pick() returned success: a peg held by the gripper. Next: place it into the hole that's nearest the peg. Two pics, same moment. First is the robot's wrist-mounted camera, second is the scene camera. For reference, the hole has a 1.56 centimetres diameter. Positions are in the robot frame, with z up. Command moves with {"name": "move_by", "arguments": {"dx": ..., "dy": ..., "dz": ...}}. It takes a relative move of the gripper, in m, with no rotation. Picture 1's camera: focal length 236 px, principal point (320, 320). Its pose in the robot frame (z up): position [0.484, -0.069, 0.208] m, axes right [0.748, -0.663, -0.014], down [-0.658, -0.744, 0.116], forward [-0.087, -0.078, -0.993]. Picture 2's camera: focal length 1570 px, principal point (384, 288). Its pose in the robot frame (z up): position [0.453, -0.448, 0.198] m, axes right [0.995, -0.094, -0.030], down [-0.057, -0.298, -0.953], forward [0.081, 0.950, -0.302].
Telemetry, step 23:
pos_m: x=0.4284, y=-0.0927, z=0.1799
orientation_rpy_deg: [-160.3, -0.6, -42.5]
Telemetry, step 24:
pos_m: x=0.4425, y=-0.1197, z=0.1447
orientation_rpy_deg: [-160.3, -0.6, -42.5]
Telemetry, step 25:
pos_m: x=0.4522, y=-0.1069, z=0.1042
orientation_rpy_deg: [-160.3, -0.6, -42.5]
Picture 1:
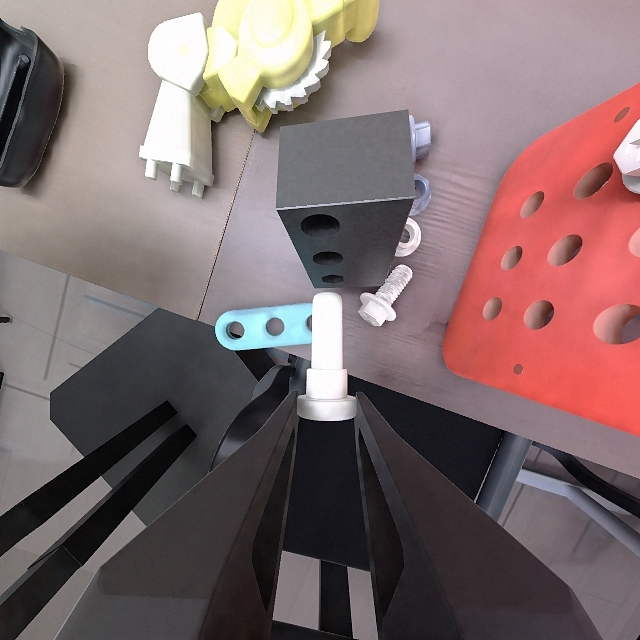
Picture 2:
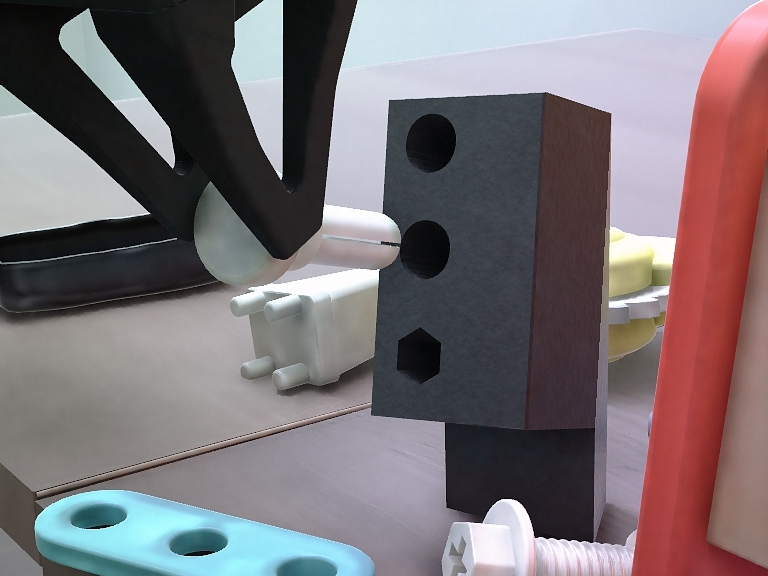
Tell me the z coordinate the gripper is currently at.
0.1042 m
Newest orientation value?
[-160.3, -0.6, -42.5]
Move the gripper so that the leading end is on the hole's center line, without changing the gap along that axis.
{"name": "move_by", "arguments": {"dx": 0.0000, "dy": -0.0002, "dz": -0.0003}}
